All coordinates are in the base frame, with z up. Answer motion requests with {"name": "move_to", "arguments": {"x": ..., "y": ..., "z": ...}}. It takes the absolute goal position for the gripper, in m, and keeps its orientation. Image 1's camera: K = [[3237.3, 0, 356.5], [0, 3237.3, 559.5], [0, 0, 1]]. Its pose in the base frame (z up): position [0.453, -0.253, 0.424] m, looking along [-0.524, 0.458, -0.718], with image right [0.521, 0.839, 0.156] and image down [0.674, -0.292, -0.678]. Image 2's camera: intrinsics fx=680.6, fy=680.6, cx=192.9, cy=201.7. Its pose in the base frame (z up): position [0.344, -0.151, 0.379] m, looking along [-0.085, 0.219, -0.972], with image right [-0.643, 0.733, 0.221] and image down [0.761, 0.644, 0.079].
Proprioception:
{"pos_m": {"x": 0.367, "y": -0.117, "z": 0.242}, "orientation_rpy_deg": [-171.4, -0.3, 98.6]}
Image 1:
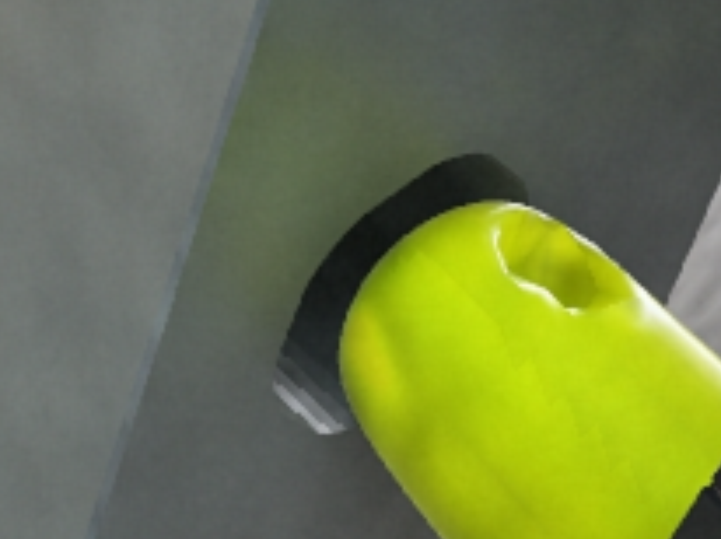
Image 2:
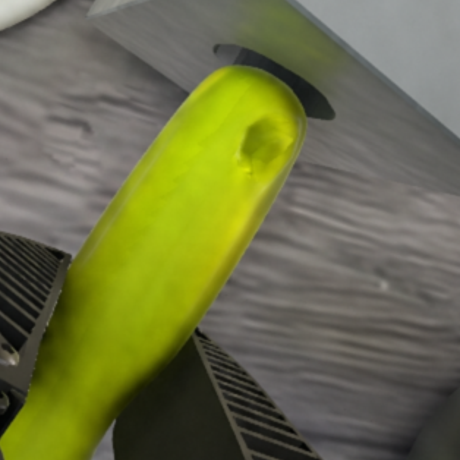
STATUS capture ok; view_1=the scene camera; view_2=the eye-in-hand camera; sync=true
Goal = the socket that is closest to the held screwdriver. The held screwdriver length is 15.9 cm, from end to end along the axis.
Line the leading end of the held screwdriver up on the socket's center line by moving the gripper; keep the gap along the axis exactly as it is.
{"name": "move_to", "arguments": {"x": 0.367, "y": -0.116, "z": 0.238}}

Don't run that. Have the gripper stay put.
{"name": "move_to", "arguments": {"x": 0.367, "y": -0.117, "z": 0.242}}
